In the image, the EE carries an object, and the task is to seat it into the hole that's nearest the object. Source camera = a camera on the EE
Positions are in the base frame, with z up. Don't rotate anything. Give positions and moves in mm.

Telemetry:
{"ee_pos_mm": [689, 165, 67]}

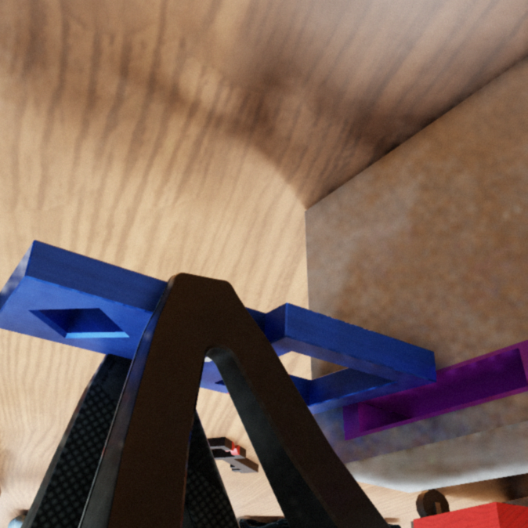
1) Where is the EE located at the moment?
[689, 165, 67]
